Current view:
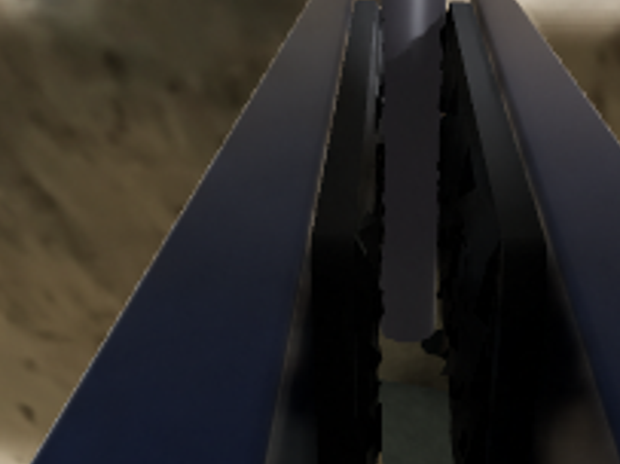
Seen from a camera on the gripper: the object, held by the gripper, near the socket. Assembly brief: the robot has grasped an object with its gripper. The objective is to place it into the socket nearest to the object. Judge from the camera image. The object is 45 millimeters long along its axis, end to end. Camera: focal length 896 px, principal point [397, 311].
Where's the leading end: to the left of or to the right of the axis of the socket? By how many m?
0.004 m left

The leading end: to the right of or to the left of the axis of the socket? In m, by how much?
0.004 m left
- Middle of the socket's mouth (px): [449, 341]
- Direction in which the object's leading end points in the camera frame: [-0.01, 0.88, 0.47]
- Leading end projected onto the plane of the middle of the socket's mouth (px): [411, 353]

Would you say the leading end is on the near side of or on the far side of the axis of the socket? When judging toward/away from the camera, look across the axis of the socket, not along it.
Near side

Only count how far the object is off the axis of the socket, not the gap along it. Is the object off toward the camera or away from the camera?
toward the camera
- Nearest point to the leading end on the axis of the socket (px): [446, 317]
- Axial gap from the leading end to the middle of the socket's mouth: 0.003 m
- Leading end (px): [407, 329]

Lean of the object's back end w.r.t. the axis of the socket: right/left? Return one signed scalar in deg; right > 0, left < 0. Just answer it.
8.8
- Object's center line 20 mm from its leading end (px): [410, 151]
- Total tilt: 8.9 deg
